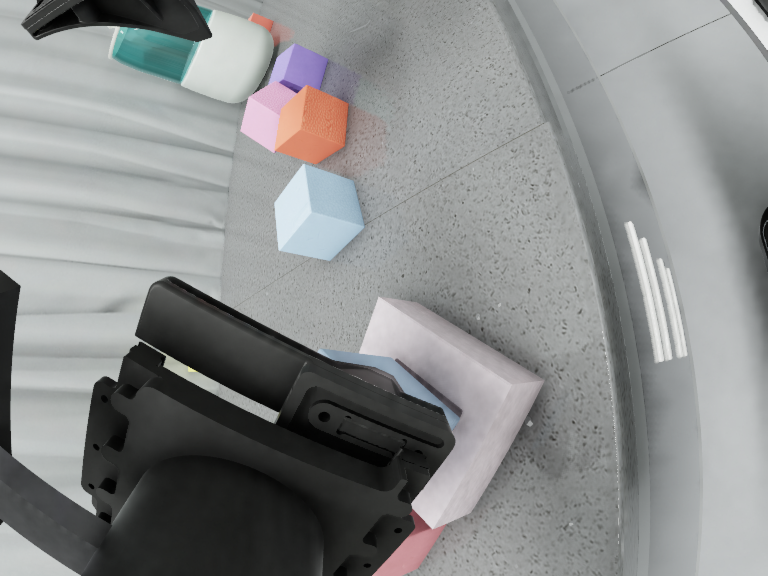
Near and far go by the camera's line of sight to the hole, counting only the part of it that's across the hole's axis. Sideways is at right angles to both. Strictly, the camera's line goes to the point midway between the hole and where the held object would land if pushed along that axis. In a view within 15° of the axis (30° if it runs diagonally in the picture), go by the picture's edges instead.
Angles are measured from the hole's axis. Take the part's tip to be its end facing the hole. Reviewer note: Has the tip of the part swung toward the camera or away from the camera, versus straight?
The tip has swung 11° away from the camera.
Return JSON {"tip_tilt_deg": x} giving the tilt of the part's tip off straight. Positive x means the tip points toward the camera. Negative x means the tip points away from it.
{"tip_tilt_deg": -11}
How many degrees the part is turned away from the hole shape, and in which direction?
5° clockwise
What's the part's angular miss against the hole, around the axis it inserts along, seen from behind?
5 degrees clockwise
